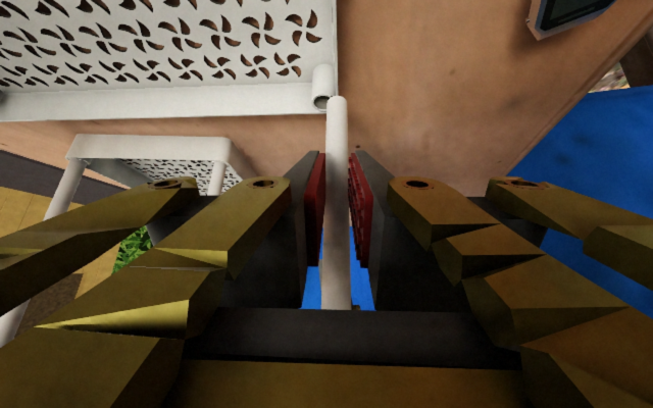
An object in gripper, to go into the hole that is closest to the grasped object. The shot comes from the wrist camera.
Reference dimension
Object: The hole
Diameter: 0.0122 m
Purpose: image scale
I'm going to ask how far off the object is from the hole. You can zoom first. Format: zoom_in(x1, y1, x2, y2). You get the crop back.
zoom_in(260, 40, 390, 170)
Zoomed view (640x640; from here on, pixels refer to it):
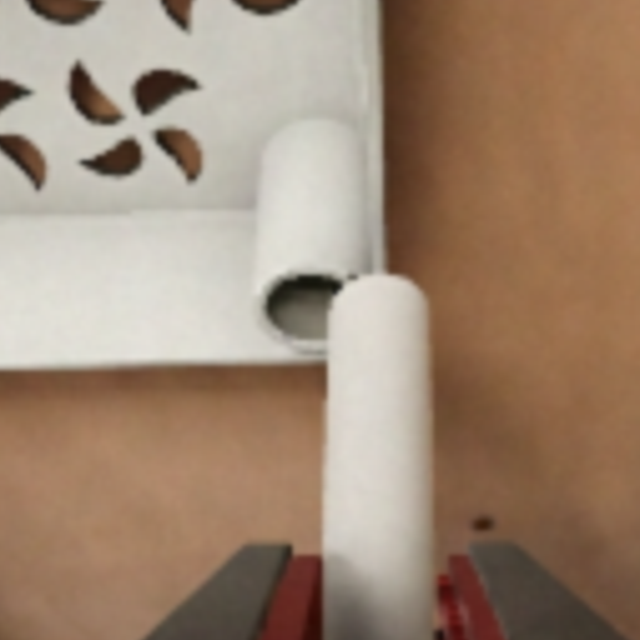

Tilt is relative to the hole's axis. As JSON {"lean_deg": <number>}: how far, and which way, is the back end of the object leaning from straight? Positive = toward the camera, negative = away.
{"lean_deg": 5}

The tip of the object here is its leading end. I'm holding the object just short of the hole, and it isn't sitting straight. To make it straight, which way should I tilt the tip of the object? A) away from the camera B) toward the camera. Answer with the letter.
B

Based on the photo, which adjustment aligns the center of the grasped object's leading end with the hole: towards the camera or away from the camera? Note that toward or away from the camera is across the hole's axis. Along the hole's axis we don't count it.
Away

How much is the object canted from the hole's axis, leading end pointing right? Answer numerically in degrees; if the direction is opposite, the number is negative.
0
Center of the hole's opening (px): (313, 312)
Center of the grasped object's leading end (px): (379, 313)
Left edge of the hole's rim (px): (266, 311)
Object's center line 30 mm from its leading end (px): (378, 512)
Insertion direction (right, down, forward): [0.02, -0.95, 0.30]
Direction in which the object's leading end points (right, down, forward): [0.02, -0.92, 0.39]
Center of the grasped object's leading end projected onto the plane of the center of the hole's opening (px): (379, 258)
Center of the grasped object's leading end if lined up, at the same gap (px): (311, 364)
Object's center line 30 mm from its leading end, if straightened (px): (376, 527)
